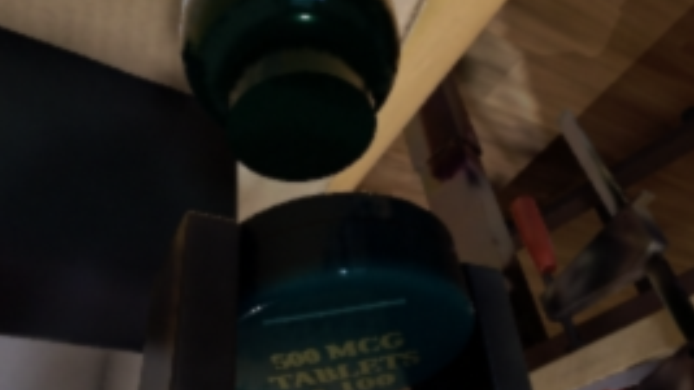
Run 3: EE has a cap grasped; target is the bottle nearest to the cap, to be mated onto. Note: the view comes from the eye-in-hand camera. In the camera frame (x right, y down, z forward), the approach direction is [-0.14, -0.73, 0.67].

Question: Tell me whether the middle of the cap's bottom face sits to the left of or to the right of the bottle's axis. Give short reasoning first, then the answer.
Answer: Leading end at (331,271), bottle at (302,131)
Gap along the axis ≈ 35.0 mm
Pushed straight on, it lands at (312,123)
Its miss has a component of 11.2 px right
Scale that way ≈ 5.01 px/mm
Offset = 11.2 / 5.01 = 2.2 mm
Final answer: right
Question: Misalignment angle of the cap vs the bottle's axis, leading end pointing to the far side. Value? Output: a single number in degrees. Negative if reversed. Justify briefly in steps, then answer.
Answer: If it were straight, the cap would be seen about 57° from end-on
It's seen about 57° from end-on
Its back end leans 57 - 57 = 0°
Final answer: 0
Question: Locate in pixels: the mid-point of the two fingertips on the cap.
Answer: (332,266)
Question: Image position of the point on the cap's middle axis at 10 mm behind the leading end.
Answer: (339,328)
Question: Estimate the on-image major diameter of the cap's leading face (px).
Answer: 253 px
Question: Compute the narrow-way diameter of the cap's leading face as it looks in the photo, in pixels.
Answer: 141 px
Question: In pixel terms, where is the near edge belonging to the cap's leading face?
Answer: (323,190)
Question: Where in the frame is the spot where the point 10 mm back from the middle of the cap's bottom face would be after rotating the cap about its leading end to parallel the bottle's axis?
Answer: (339,328)
